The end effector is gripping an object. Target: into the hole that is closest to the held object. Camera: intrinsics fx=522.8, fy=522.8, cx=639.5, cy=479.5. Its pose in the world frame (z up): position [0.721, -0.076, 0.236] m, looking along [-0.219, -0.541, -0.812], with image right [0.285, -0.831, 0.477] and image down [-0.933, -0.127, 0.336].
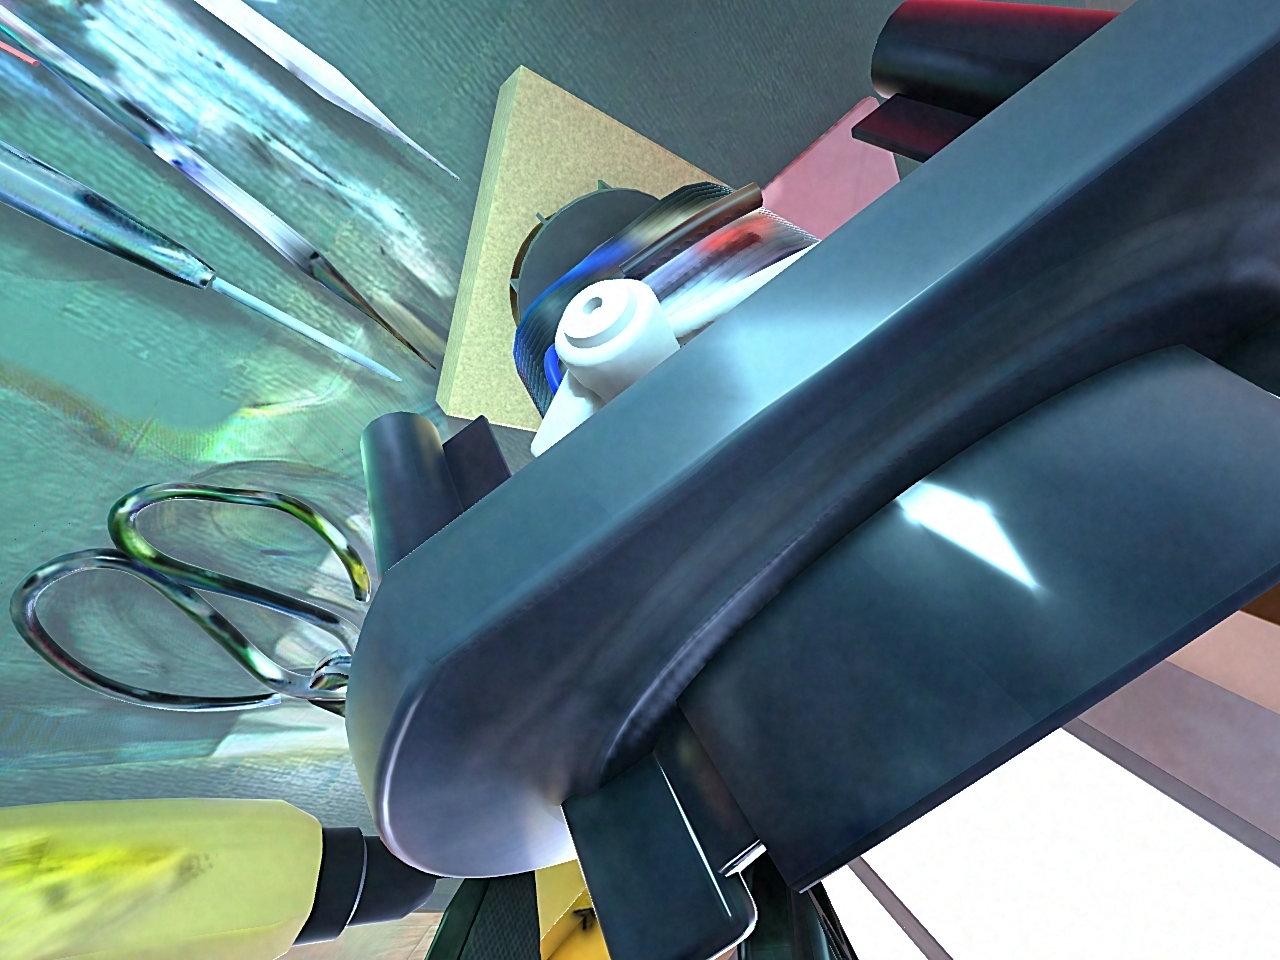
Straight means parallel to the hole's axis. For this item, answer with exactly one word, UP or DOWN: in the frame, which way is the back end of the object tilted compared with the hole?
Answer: DOWN
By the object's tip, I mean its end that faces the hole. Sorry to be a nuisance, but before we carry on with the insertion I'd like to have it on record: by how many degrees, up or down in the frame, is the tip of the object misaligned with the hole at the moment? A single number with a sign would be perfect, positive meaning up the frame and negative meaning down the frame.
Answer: +21°
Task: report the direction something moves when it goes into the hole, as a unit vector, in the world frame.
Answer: [0.00, 0.00, -1.00]
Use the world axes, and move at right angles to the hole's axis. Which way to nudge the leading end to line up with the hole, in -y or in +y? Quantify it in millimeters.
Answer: -y, 9 mm
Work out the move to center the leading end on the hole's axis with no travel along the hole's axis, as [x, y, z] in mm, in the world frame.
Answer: [-4.2, -8.9, 0.0]
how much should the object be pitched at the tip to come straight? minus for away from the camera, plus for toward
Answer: -2°
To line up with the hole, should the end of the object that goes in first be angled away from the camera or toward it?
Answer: away
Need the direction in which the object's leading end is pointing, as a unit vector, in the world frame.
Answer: [0.35, 0.11, -0.93]
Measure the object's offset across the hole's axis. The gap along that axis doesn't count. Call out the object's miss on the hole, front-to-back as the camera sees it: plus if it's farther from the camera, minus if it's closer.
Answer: -8 mm
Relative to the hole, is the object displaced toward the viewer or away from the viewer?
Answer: Toward the viewer
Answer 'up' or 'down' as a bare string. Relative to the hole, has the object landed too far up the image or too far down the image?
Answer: up
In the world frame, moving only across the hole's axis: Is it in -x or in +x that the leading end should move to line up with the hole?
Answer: -x
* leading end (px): (600, 281)
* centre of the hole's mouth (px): (590, 297)
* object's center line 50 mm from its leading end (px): (665, 352)
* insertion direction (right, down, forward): [-0.48, -0.34, 0.81]
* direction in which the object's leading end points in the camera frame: [-0.43, -0.65, 0.62]
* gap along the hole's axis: 26 mm
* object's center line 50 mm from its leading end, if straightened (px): (675, 287)
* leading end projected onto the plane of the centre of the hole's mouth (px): (573, 280)
